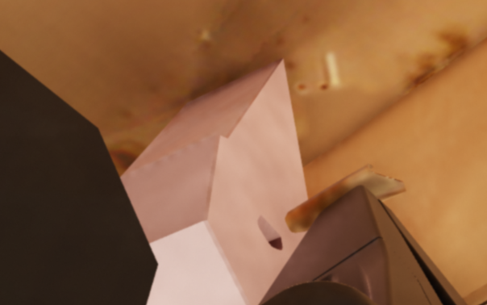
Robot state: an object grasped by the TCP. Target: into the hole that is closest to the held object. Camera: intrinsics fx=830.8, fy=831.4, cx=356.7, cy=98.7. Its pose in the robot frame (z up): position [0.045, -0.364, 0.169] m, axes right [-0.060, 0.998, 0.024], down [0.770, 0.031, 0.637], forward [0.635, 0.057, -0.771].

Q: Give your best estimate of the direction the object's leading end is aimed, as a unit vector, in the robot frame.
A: [0.49, -0.87, 0.08]
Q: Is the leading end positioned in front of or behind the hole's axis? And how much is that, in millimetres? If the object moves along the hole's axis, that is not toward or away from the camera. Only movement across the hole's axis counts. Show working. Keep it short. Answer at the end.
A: Leading end at (288, 223), hole at (270, 234)
Gap along the axis ≈ 4.4 mm
Pushed straight in, it lands at (268, 231)
Its miss has a component of 0.3 px toward the viewer
Scale that way ≈ 2.3 px/mm
Offset = 0.3 / 2.3 = 0.1 mm
Answer: In front, 0.1 mm
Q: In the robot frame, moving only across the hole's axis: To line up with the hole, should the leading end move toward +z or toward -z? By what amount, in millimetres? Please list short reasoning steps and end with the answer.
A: Move toward the bottom of the picture ≈ 0.8 mm, along [0.62, 0.39, 0.68]
Move away from the viewer ≈ 0.1 mm, along [0.57, 0.36, -0.73]
z: 0.8 × 0.68 + 0.1 × -0.73 = 0.5 mm
Answer: +z, 0.5 mm
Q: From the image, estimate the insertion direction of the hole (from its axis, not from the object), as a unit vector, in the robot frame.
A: [0.54, -0.84, 0.00]
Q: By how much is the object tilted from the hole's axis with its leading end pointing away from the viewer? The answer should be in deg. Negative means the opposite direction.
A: -5
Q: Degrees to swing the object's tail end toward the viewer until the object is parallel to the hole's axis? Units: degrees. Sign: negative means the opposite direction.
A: 5
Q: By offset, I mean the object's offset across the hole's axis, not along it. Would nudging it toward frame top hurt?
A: Yes
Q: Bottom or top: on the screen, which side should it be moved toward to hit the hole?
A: bottom
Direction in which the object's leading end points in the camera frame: [-0.90, 0.40, 0.20]
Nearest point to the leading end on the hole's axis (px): (289, 226)
